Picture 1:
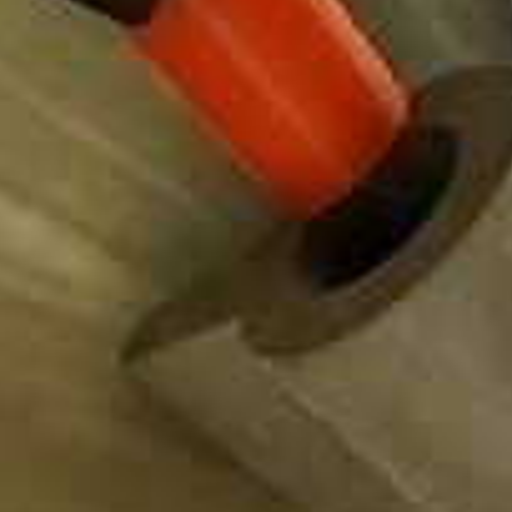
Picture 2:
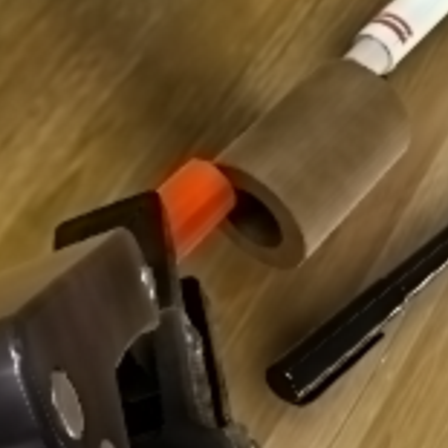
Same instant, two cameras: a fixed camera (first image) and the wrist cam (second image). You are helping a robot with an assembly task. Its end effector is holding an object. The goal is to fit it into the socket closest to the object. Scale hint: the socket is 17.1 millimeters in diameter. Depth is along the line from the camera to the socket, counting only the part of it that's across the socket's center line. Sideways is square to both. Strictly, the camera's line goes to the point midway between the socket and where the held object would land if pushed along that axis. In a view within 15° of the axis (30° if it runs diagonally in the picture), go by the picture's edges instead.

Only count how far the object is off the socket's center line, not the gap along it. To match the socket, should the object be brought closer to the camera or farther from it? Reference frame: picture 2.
Closer
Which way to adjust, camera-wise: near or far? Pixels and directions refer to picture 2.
Near.
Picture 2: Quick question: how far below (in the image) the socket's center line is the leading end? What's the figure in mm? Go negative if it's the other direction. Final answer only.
-11.4
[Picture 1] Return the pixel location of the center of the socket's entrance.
[371, 207]
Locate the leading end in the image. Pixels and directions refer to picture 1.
[345, 156]
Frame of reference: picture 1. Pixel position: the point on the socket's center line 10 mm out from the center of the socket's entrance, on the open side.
[281, 100]
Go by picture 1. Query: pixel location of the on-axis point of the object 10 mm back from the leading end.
[261, 55]
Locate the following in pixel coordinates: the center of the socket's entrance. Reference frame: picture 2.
[251, 218]
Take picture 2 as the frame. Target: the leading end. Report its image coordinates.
[211, 184]
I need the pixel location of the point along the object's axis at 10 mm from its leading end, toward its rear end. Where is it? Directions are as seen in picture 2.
[181, 212]
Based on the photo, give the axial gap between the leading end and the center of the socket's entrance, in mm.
0.1 mm
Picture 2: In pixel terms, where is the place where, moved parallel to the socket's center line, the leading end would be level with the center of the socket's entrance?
[212, 183]
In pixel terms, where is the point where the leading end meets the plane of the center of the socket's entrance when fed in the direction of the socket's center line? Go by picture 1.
[346, 157]
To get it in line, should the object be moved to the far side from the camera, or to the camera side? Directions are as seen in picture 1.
To the camera side, 11.4 mm.
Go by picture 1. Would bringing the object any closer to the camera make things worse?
No
